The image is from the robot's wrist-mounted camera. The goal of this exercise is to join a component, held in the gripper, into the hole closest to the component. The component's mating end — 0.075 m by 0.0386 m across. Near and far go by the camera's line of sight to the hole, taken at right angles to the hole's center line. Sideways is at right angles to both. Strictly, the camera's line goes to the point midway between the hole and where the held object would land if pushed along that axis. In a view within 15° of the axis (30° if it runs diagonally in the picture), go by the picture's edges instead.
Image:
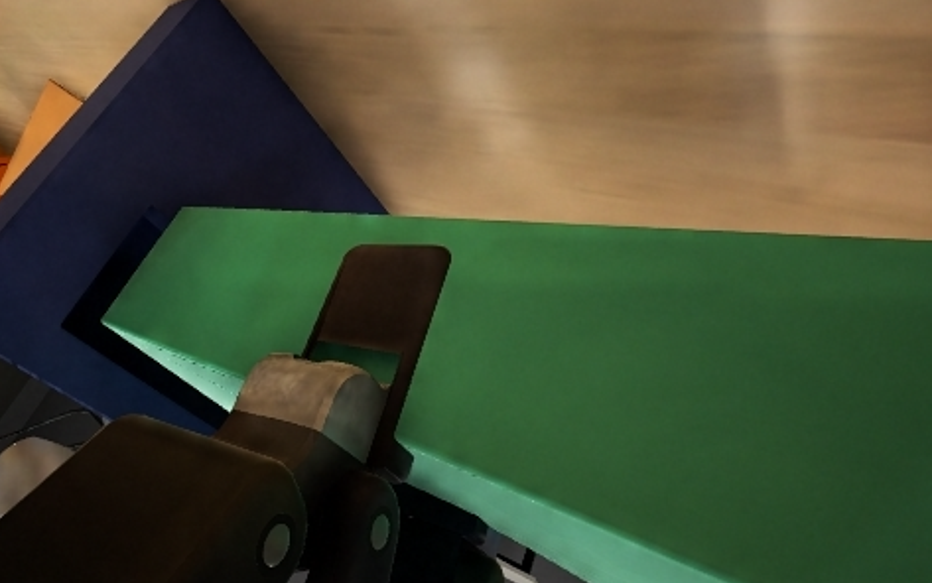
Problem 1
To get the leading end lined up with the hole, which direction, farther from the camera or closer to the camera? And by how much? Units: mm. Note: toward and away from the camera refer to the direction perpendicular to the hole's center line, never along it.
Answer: closer, 4 mm

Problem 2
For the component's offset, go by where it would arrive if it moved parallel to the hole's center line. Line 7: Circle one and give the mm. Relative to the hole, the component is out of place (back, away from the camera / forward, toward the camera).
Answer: Back, away from the camera, 4 mm

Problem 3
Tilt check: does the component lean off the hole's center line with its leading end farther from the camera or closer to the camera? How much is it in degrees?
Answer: closer, 0.1 degrees

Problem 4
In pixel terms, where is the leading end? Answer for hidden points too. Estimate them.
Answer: [228, 331]

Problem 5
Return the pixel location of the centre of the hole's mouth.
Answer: [200, 334]

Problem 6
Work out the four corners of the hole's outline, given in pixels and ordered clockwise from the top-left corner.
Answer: [150, 203], [303, 339], [244, 448], [58, 326]

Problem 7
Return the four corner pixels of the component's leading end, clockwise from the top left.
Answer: [180, 205], [324, 339], [270, 441], [97, 320]

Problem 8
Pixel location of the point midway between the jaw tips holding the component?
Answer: [440, 297]

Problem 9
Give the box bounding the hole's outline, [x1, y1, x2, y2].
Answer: [58, 203, 303, 448]

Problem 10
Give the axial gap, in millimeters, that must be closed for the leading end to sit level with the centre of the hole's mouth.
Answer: 8 mm

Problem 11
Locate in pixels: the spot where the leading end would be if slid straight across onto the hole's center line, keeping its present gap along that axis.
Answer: [214, 338]

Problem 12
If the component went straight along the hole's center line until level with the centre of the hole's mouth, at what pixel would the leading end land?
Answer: [214, 327]
